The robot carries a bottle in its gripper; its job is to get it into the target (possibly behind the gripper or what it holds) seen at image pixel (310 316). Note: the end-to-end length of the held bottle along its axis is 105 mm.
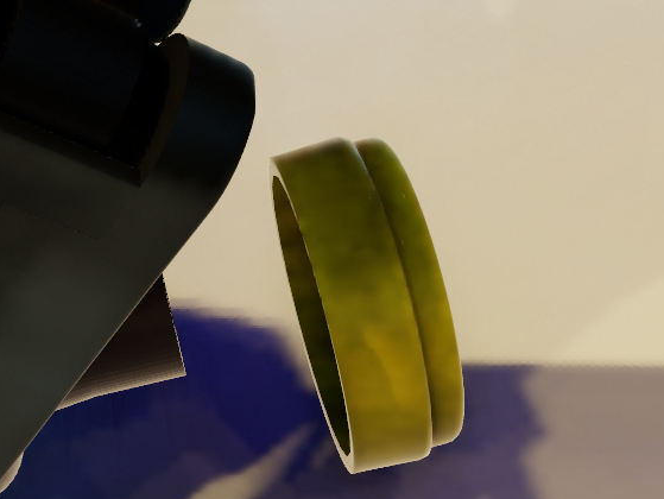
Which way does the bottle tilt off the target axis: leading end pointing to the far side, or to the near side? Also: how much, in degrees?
Near side, 1°
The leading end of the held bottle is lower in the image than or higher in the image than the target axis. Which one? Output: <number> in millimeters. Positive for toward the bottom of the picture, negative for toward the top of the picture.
-11.8
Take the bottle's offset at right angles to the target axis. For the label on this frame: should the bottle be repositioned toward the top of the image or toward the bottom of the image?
Bottom
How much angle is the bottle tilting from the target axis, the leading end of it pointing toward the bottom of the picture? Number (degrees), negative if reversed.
1
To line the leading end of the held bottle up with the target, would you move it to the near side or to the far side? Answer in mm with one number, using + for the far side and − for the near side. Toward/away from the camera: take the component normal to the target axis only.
-9.3
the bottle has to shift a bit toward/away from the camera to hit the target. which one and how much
toward, 9.3 mm
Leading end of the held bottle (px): (157,254)
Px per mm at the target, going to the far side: 0.8
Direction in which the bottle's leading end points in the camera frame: [0.96, -0.23, 0.14]
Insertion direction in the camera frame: [0.96, -0.25, 0.15]
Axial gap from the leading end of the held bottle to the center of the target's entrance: 15.5 mm
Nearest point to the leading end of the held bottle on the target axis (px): (183,349)
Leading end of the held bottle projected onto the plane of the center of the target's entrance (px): (279,224)
